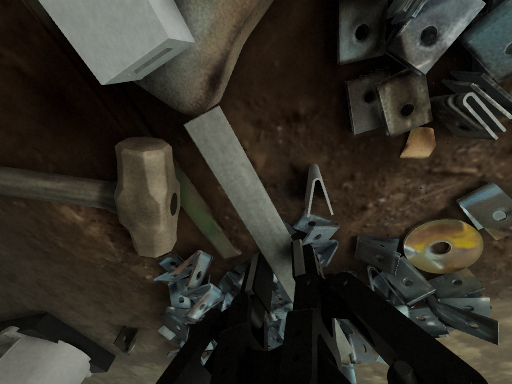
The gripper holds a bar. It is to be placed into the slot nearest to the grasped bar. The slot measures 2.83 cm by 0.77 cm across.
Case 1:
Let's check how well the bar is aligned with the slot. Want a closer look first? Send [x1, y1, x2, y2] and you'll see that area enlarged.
[50, 0, 330, 280]
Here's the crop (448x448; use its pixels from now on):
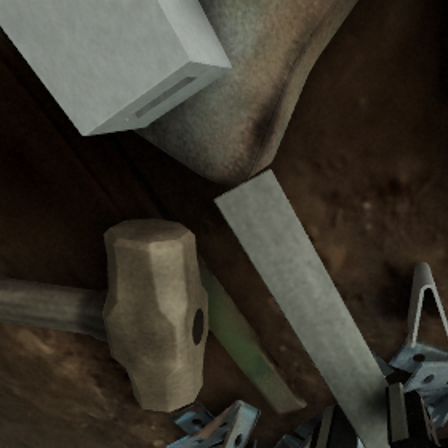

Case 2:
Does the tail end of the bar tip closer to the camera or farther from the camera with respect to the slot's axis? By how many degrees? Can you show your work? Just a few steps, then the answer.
If it were straight, the bar would be seen about 92° from end-on
It's seen about 82° from end-on
Its tail end leans 92 - 82 = 10° closer to the camera, so its leading end points farther from the camera
Final answer: 10° closer

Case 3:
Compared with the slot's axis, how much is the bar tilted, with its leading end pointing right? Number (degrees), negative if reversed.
0

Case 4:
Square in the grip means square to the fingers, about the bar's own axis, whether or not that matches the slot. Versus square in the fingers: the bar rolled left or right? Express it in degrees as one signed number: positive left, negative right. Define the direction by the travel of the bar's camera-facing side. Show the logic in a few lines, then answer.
Across its leading end, its midline runs from (213, 199) to (270, 168)
Square in the fingers, that would run from (216, 200) to (268, 167)
So it's rolled about 24° right
Final answer: -24

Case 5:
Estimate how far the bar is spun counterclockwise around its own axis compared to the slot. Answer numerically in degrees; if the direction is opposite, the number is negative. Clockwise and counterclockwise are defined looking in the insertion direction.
-27

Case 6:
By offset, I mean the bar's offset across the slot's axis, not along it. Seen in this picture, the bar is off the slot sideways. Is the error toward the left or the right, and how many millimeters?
Toward the right, 9.6 mm

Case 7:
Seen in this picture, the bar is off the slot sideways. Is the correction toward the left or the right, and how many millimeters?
Toward the left, 9.6 mm

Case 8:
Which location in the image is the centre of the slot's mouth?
(159, 99)

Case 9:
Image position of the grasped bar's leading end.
(242, 184)

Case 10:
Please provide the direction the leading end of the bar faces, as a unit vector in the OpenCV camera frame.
[-0.47, -0.84, -0.28]

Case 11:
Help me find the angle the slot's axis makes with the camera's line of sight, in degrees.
78

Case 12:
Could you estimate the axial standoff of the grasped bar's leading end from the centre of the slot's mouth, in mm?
34.9

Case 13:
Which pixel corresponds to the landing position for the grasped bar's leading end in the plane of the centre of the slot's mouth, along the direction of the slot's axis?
(184, 84)
